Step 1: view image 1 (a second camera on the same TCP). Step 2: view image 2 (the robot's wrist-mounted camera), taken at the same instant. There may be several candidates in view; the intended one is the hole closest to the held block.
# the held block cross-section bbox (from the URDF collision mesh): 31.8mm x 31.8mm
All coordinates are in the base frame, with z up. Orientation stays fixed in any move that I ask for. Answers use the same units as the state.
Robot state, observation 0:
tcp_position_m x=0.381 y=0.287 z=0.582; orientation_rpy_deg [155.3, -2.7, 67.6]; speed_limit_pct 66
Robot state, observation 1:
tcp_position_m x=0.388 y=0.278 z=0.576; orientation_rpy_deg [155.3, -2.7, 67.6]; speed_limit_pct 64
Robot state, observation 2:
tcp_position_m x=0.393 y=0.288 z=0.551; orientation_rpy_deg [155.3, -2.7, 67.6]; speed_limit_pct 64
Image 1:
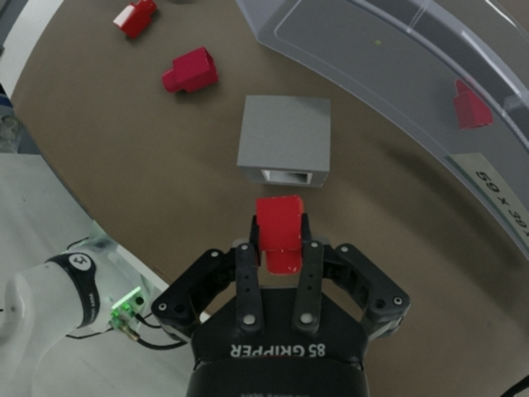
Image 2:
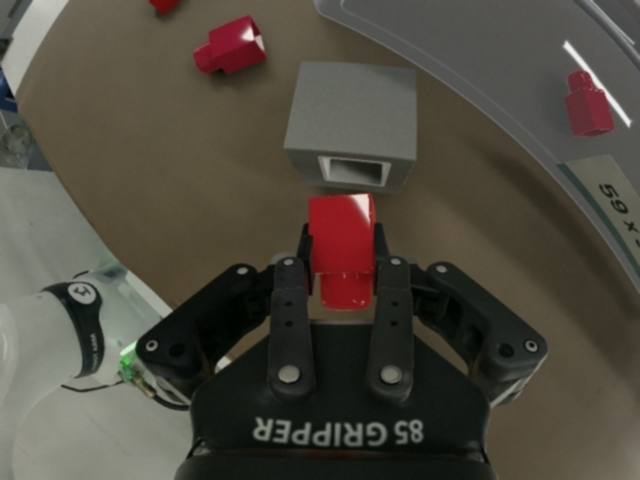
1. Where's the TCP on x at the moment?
0.393 m
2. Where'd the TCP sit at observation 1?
x=0.388 y=0.278 z=0.576
